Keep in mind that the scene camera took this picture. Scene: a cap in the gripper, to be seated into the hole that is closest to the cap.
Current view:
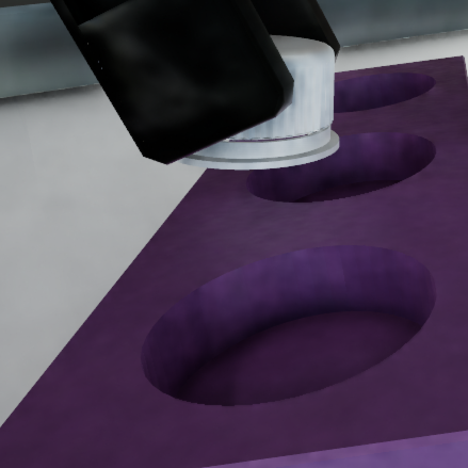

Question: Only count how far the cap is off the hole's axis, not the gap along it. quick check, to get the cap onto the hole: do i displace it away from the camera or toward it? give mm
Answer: away from the camera, 8.4 mm
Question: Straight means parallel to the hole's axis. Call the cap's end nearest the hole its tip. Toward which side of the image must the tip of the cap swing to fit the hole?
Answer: Right
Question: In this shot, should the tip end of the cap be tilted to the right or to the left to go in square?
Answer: It should be tilted to the right.
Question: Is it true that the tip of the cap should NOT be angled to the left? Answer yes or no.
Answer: yes
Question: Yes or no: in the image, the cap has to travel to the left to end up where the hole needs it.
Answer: No
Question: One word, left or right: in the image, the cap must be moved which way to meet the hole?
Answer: right
